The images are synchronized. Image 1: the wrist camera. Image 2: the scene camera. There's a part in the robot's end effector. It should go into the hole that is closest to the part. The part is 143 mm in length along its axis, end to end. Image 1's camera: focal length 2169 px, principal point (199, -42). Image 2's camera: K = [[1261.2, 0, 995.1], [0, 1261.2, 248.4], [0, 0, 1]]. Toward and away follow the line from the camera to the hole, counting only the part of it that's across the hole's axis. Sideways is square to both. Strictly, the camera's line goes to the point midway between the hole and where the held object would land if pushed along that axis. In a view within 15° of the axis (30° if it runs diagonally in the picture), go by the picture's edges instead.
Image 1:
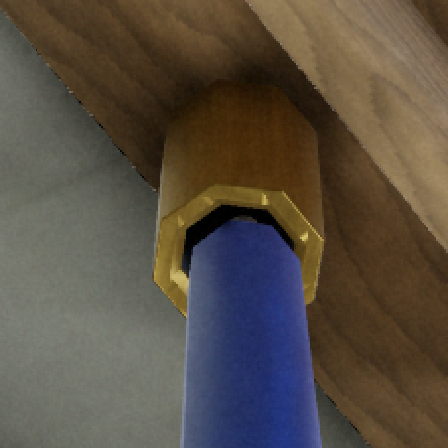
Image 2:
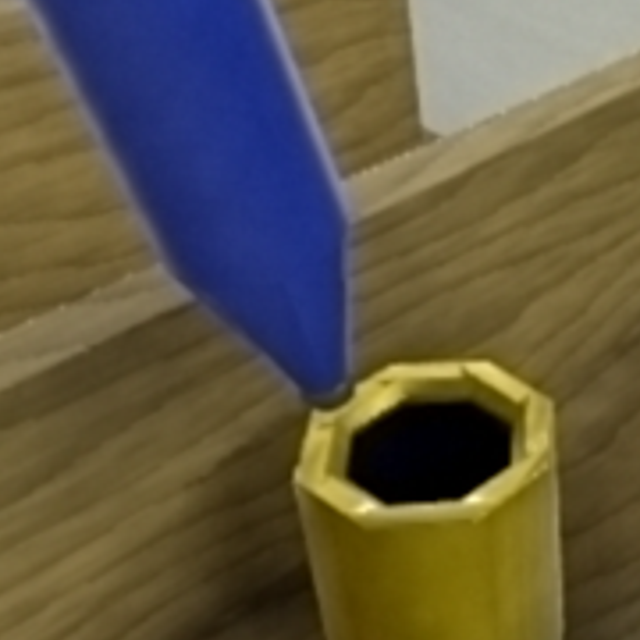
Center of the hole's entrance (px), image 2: (430, 438)
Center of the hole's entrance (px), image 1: (237, 260)
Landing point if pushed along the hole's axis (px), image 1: (242, 210)
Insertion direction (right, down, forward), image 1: [0.02, -0.33, 0.94]
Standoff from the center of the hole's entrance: 4 mm
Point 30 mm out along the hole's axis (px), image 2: (389, 81)
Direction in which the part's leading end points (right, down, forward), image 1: [0.01, -0.16, 0.99]
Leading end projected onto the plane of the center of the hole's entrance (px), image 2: (343, 446)
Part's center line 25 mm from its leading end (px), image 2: (199, 102)

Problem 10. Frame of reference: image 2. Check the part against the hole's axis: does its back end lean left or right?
Left
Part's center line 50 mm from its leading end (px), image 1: (248, 413)
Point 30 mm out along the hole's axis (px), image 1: (238, 416)
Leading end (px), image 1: (242, 228)
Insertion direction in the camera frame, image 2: [-0.17, 0.80, 0.57]
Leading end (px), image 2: (336, 404)
